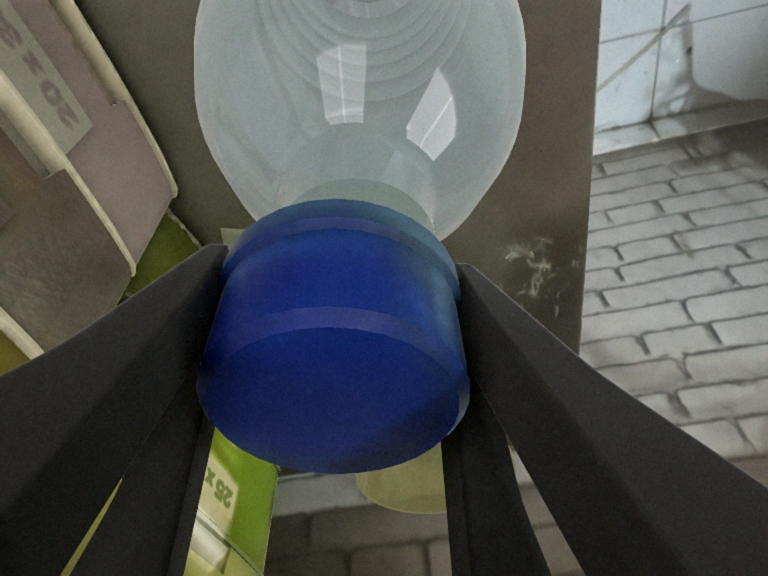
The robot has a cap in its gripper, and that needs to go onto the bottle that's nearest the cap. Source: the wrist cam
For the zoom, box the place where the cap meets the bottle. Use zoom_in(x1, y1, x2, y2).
zoom_in(130, 90, 530, 490)
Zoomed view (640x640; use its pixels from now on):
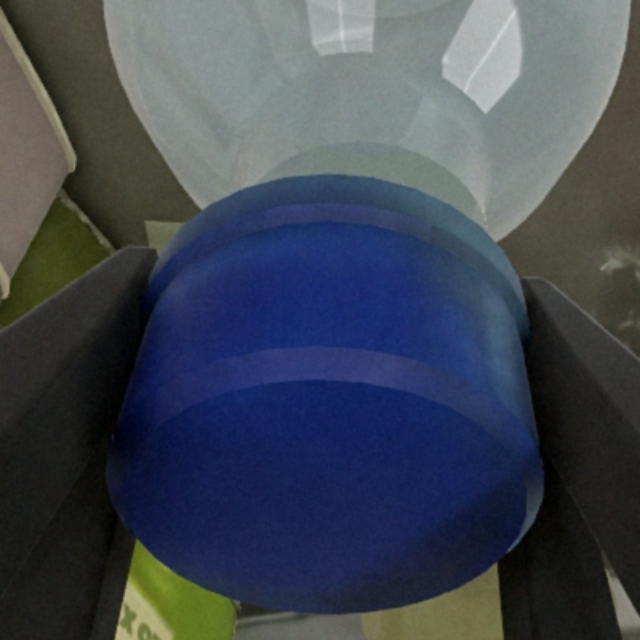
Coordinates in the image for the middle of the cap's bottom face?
(338, 334)
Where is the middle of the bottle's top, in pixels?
(362, 254)
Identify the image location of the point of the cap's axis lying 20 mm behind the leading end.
(327, 516)
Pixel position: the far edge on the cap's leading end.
(334, 452)
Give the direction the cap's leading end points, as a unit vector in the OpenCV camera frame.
[-0.02, -0.68, 0.74]
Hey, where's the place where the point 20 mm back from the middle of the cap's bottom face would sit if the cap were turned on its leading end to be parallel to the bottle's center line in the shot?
(327, 514)
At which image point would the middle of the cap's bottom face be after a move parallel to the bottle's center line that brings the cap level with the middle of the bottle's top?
(342, 266)
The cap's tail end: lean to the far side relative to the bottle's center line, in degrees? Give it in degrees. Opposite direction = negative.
0.7
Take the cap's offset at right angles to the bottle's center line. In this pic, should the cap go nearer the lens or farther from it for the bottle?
Nearer
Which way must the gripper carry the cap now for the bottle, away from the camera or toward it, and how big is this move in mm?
Toward the camera, 1.7 mm.
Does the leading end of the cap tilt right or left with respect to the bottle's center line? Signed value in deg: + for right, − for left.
-0.1
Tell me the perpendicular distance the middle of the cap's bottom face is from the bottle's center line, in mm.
2.6 mm
